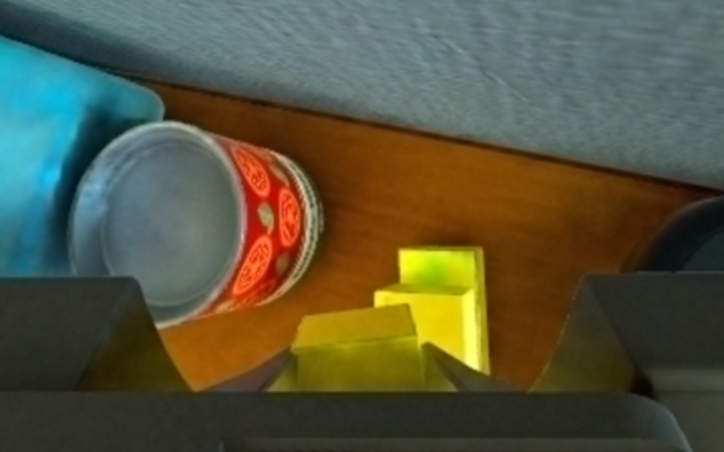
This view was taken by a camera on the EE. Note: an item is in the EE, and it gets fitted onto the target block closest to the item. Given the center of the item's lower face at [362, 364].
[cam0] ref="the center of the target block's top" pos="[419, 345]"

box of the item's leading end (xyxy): [301, 301, 425, 428]
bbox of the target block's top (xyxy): [373, 290, 470, 406]
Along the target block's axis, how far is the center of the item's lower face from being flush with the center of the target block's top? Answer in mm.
Can't tell exactly from nearly end-on: probably 24 to 46 mm. A look from the side would settle it.
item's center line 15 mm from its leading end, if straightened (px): [346, 377]
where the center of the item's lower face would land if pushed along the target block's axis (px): [388, 344]
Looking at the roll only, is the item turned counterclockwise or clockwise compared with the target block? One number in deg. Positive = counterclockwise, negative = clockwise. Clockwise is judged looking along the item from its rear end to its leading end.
5.8
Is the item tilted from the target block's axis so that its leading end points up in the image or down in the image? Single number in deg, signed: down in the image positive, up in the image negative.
-7.0
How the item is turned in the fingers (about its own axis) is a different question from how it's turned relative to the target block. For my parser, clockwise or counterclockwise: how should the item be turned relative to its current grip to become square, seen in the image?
clockwise
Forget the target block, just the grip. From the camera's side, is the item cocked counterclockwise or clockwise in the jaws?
counterclockwise
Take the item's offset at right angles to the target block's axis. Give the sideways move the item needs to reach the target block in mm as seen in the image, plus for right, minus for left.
+9.9 mm
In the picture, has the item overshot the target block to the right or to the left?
It has overshot to the left.
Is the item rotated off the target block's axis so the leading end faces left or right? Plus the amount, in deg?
left, 15.5°
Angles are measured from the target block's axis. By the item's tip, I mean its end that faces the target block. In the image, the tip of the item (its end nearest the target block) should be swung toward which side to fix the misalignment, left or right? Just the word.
right
